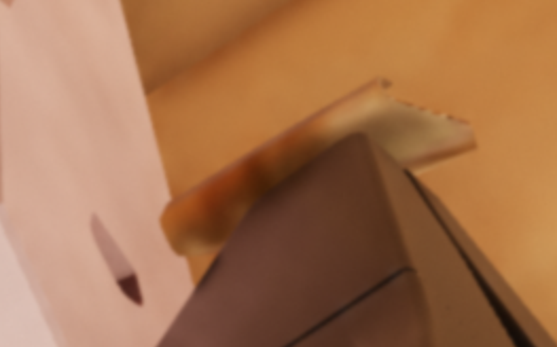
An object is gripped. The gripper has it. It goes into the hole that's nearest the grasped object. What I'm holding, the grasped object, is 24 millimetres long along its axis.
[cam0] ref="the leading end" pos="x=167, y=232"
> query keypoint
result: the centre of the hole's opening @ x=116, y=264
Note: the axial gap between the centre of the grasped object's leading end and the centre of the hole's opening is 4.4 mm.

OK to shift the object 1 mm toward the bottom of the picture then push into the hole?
No. Swing the object's tail end 6 degrees away from the viewer, pivoting on its leading end. Then make that move, and slide it straight in.
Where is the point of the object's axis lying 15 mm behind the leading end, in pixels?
x=351, y=155
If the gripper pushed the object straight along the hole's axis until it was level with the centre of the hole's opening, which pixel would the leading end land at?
x=112, y=254
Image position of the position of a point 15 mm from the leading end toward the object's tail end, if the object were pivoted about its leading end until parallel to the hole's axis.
x=356, y=156
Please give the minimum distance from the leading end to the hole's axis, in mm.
1
